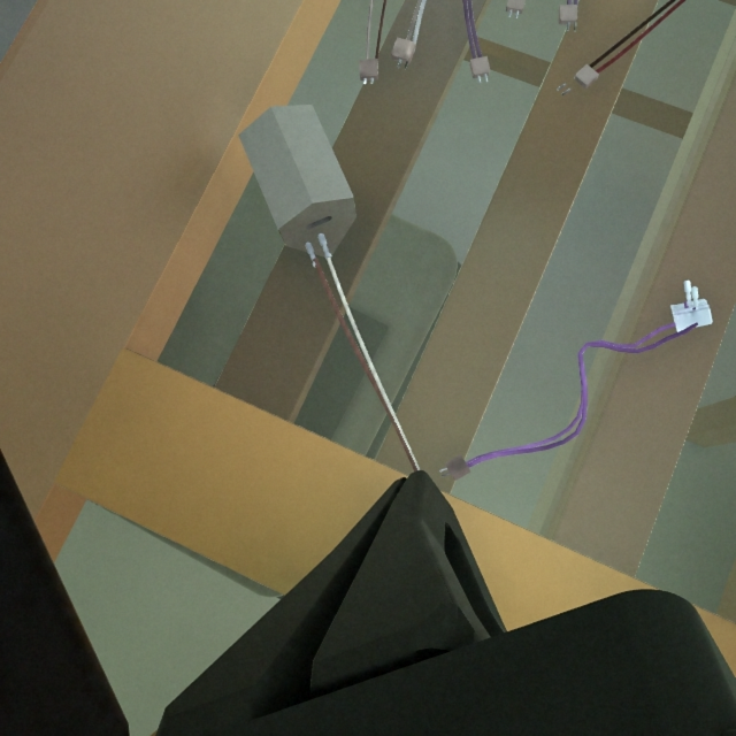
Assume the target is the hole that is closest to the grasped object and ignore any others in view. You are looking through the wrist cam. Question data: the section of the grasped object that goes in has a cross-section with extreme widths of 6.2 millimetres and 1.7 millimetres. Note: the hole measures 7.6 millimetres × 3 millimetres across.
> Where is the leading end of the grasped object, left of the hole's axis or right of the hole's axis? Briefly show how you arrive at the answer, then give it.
Leading end at (313, 238), hole at (318, 222)
Gap along the axis ≈ 3.5 mm
Pushed straight in, it lands at (308, 226)
Its miss has a component of 11.1 px left
Scale that way ≈ 3.73 px/mm
Offset = 11.1 / 3.73 = 3.0 mm
So: left
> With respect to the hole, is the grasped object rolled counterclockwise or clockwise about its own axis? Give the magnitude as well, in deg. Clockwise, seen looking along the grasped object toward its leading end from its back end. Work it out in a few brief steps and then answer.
Across its leading end, its midline runs from (305, 244) to (321, 231)
Matched to the hole, that would run from (302, 242) to (324, 233)
So it's rolled about 31° counterclockwise
So: counterclockwise, 31°
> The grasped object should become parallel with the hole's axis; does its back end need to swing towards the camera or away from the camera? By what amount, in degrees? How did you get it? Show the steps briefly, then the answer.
If it were straight, the grasped object would be seen about 67° from end-on
It's seen about 61° from end-on
Its back end leans 67 - 61 = 6° towards the camera, so its leading end points away from the camera
So: away, 6°
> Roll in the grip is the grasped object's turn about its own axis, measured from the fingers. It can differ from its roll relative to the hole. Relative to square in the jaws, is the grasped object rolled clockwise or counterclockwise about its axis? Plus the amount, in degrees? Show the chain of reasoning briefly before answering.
Across its leading end, its midline runs from (305, 244) to (321, 231)
Square in the fingers, that would run from (304, 244) to (323, 232)
So it's rolled about 10° counterclockwise
So: counterclockwise, 10°
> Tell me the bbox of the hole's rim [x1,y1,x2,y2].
[305, 216, 332, 229]
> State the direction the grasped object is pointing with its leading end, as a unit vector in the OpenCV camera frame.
[-0.37, -0.88, 0.29]
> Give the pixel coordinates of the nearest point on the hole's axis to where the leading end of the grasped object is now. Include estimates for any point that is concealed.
(323, 234)
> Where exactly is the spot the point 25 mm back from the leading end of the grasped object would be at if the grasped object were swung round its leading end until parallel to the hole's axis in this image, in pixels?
(349, 321)
